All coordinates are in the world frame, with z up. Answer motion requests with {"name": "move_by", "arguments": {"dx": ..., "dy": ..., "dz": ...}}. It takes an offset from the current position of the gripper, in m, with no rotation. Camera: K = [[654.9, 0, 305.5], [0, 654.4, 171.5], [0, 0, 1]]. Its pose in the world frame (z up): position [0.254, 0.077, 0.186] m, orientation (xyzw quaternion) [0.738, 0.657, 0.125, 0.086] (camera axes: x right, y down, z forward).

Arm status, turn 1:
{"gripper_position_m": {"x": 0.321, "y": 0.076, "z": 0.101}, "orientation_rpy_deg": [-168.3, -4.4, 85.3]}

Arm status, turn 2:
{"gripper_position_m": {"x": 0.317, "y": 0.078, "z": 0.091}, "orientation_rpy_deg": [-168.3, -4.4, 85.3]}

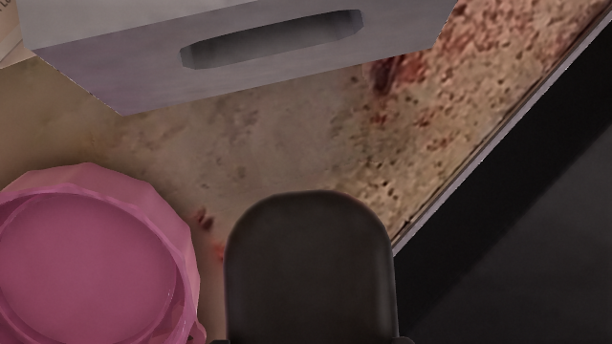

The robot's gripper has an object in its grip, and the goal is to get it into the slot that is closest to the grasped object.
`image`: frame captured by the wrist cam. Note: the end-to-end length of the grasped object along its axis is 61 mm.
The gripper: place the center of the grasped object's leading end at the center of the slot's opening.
{"name": "move_by", "arguments": {"dx": -0.026, "dy": -0.002, "dz": -0.001}}
